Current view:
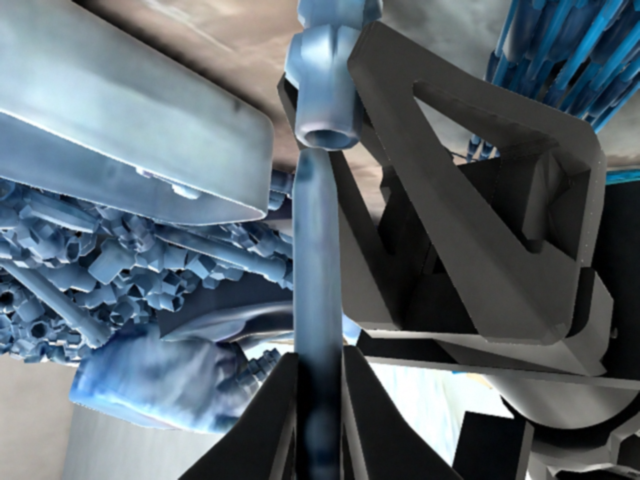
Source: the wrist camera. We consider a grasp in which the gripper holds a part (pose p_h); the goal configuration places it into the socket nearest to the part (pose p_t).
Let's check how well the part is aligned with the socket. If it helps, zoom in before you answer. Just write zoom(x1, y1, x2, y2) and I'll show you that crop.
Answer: zoom(140, 80, 380, 320)
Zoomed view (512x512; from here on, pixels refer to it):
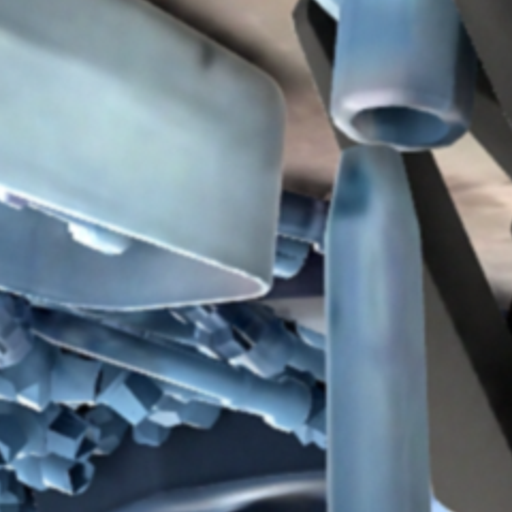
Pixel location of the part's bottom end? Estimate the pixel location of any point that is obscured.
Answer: (370, 155)
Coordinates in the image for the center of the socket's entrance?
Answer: (400, 125)
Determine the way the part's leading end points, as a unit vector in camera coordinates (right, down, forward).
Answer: [-0.03, -0.98, 0.21]
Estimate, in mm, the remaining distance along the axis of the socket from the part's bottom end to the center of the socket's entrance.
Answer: 2.2 mm
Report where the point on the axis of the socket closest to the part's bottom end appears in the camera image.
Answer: (398, 144)
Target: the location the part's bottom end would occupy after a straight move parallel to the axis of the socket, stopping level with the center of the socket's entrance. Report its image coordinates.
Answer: (371, 136)
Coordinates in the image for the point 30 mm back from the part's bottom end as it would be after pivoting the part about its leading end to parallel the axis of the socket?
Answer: (345, 426)
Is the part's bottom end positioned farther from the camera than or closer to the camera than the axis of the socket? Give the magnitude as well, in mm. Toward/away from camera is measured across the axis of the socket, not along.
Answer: farther, 3.9 mm
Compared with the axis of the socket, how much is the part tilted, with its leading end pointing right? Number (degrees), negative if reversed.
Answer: -6
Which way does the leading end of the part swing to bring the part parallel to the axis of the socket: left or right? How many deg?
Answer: right, 6°
